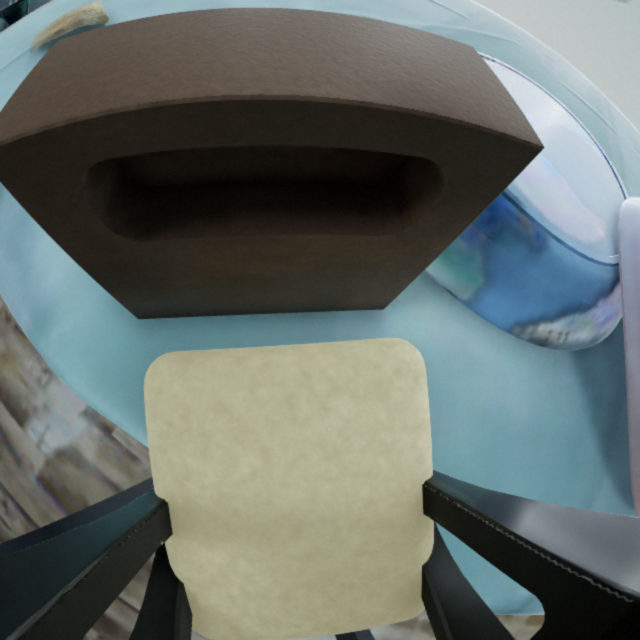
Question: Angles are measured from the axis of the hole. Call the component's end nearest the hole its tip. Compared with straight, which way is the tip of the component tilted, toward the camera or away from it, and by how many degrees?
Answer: Toward the camera, 6.0°
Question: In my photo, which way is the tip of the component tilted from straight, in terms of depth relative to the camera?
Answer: Toward the camera
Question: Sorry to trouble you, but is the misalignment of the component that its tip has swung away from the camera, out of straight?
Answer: No
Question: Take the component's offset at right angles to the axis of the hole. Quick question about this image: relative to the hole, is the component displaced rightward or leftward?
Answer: It's displaced rightward.
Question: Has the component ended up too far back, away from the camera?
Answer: Yes
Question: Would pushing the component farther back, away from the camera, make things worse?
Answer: Yes
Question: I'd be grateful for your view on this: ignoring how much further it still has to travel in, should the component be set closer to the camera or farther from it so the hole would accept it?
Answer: closer
